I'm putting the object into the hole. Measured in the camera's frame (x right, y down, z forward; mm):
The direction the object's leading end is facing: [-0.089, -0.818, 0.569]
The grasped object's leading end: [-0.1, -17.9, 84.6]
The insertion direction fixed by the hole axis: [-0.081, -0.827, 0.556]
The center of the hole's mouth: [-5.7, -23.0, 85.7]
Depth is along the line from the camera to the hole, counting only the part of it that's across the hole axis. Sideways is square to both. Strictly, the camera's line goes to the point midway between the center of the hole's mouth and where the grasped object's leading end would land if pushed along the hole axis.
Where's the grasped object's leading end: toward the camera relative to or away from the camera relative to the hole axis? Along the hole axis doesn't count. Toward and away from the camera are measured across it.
away
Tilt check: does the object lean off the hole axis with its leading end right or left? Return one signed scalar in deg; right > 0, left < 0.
-0.5
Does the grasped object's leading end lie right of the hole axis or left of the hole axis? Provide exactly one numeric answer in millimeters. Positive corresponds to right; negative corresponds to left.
5
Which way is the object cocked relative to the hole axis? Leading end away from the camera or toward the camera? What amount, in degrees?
away, 0.9°
